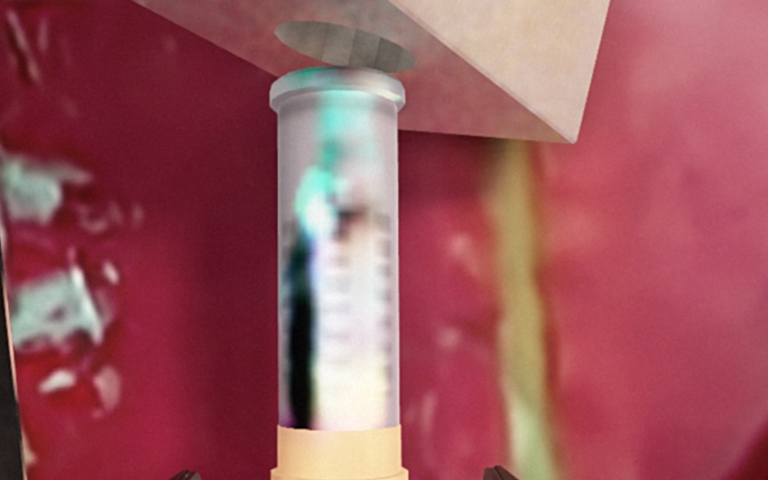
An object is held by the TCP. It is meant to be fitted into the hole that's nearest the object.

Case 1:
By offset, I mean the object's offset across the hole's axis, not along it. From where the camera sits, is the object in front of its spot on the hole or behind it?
behind

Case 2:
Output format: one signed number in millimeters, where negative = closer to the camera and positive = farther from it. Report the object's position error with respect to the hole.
5.7

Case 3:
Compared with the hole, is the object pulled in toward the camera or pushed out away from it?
Pushed out

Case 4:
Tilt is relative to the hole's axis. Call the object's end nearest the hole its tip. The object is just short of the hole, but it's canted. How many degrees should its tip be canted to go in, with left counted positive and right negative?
-13°

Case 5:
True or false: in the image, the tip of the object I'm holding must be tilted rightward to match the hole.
True

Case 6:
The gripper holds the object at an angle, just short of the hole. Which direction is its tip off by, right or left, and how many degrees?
Left, 13 degrees

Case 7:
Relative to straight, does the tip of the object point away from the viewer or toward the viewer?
away

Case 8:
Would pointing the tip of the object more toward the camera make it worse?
No
